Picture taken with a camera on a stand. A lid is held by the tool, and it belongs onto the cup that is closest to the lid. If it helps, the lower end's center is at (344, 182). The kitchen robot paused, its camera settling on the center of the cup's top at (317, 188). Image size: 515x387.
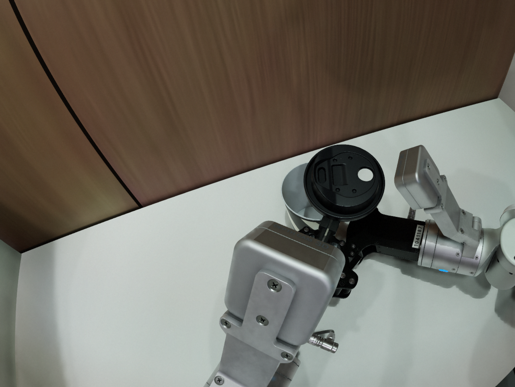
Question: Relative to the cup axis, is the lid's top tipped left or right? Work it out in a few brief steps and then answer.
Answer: Lower end at (344, 182)
20 mm back along its center line: (345, 173)
If it were straight, that would be at (346, 170)
The difference has a component of 0.8 px left
At about 0.95 px/mm, that's 0.8 / 0.95 = 0.8 mm
Its top leans asin(0.8 / 20) = 2° that way, so its lower end points right
Answer: left

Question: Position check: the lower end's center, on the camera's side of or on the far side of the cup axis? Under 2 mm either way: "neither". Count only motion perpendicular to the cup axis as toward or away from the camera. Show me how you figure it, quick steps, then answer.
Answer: Lower end at (344, 182), cup at (317, 188)
Gap along the axis ≈ 25.6 mm
Pushed straight on, it lands at (341, 196)
Its miss has a component of 4.3 px towards the camera
Scale that way ≈ 0.68 px/mm
Offset = 4.3 / 0.68 = 6.3 mm
Answer: camera's side

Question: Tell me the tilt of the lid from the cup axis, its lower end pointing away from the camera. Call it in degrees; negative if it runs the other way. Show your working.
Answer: Lower end at (344, 182)
20 mm back along its center line: (345, 173)
If it were straight, that would be at (346, 170)
The difference has a component of 3.2 px towards the camera
At about 0.73 px/mm, that's 3.2 / 0.73 = 4.4 mm
Its top leans asin(4.4 / 20) = 13° that way, so its lower end points away from the camera
Answer: 13

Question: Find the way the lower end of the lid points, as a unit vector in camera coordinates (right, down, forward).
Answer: [0.23, 0.41, 0.88]

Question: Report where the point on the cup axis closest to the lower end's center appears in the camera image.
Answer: (318, 174)
